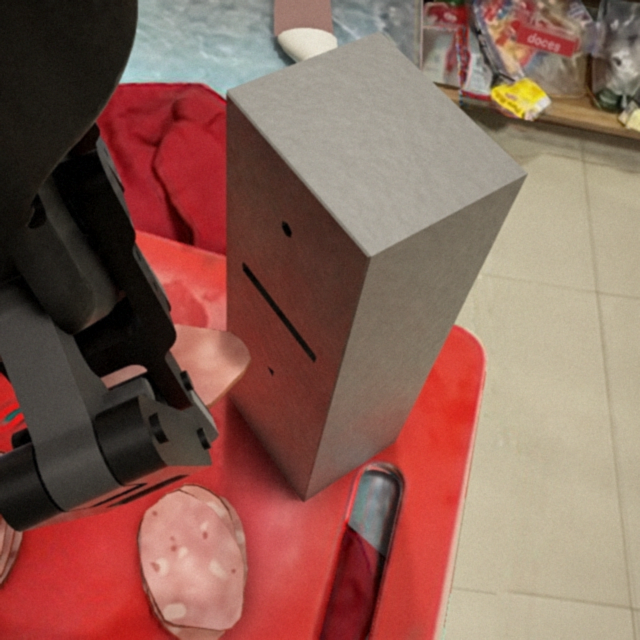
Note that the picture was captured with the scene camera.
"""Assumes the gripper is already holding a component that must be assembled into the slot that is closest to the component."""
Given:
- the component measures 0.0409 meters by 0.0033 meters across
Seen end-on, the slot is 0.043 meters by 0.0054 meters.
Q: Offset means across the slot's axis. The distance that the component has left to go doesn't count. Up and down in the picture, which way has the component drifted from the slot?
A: Down
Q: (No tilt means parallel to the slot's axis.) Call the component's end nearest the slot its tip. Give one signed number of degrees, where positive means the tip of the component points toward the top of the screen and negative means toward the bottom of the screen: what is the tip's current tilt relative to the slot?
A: -10
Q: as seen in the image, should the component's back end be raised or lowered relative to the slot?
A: it should be lowered.
